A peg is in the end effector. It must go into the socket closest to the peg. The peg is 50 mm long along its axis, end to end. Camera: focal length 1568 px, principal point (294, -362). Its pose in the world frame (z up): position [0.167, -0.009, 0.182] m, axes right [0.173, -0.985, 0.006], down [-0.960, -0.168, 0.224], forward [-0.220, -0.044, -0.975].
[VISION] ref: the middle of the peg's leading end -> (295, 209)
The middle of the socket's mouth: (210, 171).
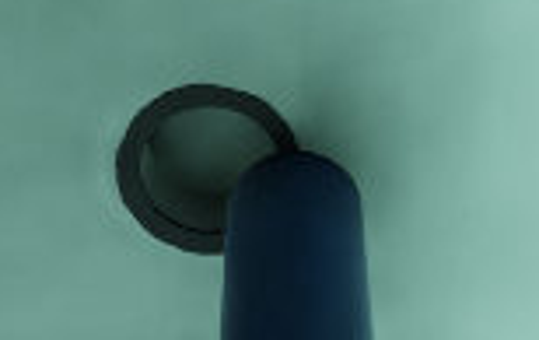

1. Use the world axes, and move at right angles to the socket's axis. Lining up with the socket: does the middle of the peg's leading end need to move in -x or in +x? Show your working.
Move right ≈ -10.2 mm, along [0.14, -0.99, 0.00]
Move away from the camera ≈ -3.7 mm, along [-0.99, -0.14, 0.00]
x: -10.2 × 0.14 + -3.7 × -0.99 = 2.2 mm
Final answer: +x
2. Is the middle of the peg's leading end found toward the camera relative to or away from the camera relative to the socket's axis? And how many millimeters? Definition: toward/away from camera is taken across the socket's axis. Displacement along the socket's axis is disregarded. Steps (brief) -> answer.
Leading end at (295, 209), socket at (210, 171)
Gap along the axis ≈ 1.7 mm
Pushed straight in, it lands at (294, 201)
Its miss has a component of 27.8 px away from the camera
Scale that way ≈ 7.56 px/mm
Offset = 27.8 / 7.56 = 3.7 mm
Final answer: Away, 3.7 mm
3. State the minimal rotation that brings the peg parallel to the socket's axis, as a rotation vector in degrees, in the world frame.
[0, -1, 0]
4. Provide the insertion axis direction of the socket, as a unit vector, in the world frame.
[0.00, 0.00, -1.00]
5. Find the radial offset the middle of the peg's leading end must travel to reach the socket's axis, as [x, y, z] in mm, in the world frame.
[2.3, 10.6, 0.0]
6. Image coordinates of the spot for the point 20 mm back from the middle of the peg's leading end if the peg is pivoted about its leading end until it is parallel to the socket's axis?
(296, 319)
